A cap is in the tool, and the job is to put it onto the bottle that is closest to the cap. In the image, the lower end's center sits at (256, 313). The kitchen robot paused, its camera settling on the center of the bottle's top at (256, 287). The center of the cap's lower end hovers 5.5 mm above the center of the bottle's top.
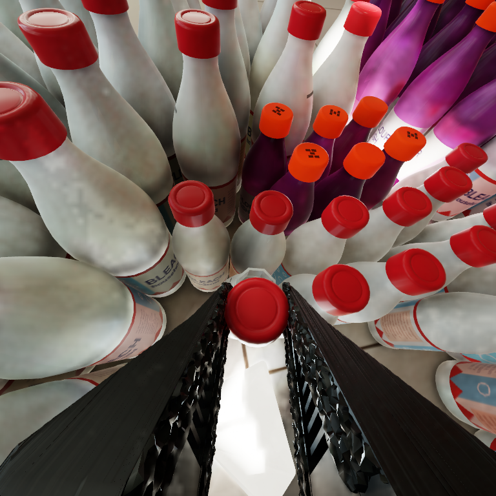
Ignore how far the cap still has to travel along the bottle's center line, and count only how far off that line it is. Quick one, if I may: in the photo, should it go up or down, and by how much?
Up, 14.5 mm

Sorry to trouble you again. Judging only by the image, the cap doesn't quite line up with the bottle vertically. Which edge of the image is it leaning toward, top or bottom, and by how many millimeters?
Bottom, 14.5 mm

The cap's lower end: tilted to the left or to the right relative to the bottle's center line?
right

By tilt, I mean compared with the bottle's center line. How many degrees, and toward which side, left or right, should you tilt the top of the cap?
8 degrees, right

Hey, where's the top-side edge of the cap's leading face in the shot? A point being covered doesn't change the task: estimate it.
(255, 285)

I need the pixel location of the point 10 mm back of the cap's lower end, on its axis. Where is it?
(256, 309)

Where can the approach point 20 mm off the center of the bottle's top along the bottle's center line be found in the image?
(262, 277)

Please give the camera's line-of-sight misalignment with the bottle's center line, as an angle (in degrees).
16°

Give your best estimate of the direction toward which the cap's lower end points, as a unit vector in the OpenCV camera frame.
[0.03, 0.50, 0.86]

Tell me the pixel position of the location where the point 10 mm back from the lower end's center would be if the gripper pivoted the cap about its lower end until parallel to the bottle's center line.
(259, 311)

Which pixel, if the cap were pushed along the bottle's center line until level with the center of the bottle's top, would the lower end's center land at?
(254, 315)
